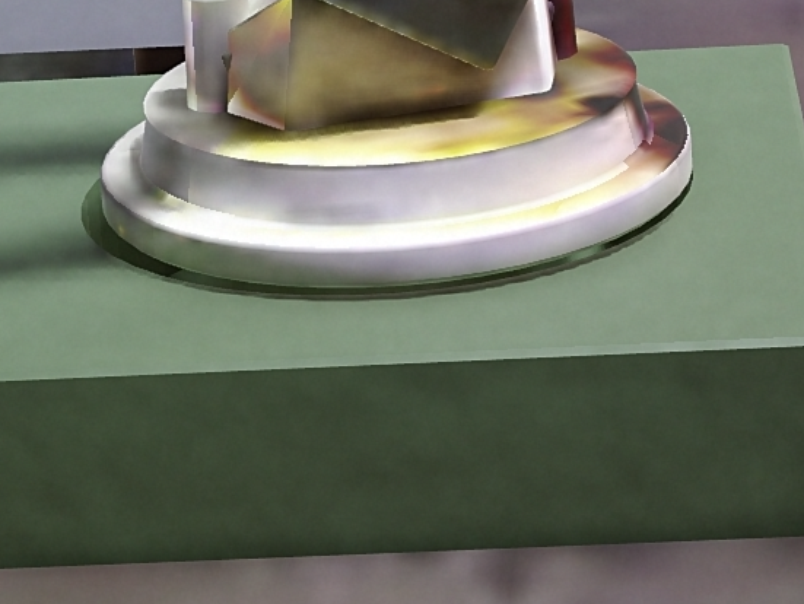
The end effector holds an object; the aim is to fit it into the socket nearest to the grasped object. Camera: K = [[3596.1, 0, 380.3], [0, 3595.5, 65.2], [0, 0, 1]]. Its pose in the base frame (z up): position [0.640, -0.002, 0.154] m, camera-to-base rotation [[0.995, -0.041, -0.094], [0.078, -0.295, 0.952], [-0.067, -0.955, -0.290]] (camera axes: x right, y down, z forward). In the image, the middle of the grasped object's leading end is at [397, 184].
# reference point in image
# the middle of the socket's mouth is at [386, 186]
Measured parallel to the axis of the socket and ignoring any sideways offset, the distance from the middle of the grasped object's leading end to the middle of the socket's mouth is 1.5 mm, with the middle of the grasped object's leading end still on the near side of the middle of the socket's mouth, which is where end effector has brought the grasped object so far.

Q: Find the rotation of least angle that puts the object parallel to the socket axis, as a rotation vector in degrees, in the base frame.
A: [0, 0, 0]
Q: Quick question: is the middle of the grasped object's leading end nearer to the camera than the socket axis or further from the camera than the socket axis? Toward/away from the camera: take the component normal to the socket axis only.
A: nearer
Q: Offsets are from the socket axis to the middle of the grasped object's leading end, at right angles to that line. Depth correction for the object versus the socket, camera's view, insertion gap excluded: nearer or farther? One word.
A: farther
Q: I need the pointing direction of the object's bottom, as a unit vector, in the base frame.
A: [0.01, 0.01, -1.00]
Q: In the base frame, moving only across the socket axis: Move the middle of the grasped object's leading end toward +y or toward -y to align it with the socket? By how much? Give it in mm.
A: 4 mm +y
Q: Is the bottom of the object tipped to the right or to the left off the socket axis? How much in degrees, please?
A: 0 deg
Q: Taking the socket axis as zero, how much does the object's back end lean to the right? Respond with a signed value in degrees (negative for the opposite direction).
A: 0
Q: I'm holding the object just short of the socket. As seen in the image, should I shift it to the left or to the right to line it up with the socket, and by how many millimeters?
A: To the left, 1 mm
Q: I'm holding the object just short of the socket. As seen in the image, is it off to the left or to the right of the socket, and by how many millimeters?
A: To the right, 1 mm
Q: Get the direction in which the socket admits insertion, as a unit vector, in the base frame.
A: [0.00, 0.00, -1.00]
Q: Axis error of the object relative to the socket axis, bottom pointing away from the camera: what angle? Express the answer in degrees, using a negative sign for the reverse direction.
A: 0
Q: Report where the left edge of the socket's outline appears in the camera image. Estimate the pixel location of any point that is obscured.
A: [80, 207]
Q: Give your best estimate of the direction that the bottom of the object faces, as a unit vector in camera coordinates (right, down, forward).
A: [0.07, 0.95, 0.29]
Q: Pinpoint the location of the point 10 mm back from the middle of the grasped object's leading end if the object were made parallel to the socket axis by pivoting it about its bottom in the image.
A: [391, 100]
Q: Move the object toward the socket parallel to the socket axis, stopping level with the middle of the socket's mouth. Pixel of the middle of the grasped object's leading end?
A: [398, 196]
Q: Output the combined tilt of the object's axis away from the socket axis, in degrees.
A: 0
